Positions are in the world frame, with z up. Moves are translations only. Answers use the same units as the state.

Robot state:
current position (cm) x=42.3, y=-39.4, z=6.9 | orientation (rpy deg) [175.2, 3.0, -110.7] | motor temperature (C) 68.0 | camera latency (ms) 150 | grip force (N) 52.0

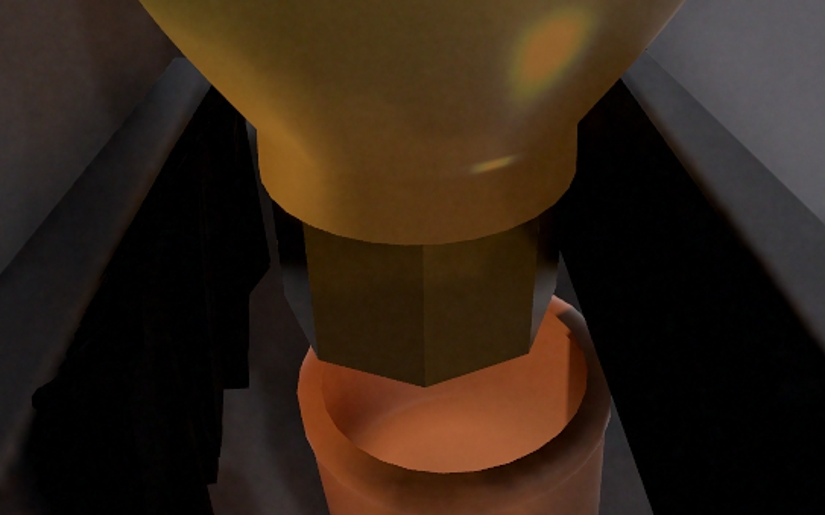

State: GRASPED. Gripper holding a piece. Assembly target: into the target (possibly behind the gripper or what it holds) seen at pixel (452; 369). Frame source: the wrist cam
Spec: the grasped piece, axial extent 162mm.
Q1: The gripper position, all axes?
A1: x=42.3, y=-39.4, z=6.9
